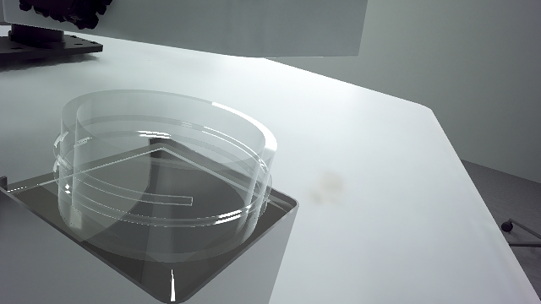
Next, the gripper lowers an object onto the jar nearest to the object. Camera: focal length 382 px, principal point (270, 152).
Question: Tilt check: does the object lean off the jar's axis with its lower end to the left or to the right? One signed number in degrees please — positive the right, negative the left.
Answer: 7

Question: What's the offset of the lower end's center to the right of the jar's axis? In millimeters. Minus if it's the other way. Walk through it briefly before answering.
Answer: Lower end at (205, 41), jar at (177, 122)
Gap along the axis ≈ 21.3 mm
Pushed straight on, it lands at (190, 125)
Its miss has a component of 13.0 px to the right
Scale that way ≈ 4.04 px/mm
Offset = 13.0 / 4.04 = 3.2 mm
=> 3.2

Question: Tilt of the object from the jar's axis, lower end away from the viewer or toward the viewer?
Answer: Toward

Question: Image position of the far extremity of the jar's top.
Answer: (183, 94)

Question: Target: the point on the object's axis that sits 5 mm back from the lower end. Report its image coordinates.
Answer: (206, 18)

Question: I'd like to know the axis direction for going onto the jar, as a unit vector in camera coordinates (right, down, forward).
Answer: [-0.24, 0.90, 0.36]
